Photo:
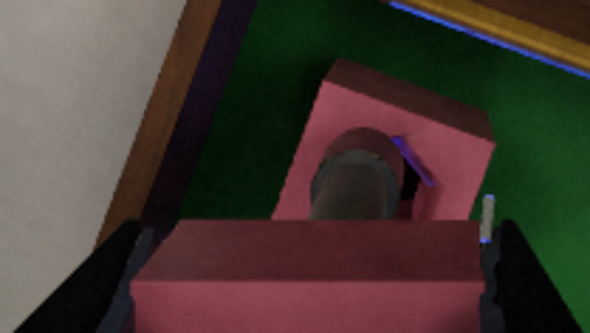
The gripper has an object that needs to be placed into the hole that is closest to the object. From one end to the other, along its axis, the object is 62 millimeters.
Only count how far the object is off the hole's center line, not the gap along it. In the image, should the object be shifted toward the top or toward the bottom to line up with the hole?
Toward the bottom

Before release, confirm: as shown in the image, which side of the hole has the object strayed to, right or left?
Left

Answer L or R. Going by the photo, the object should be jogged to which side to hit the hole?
R
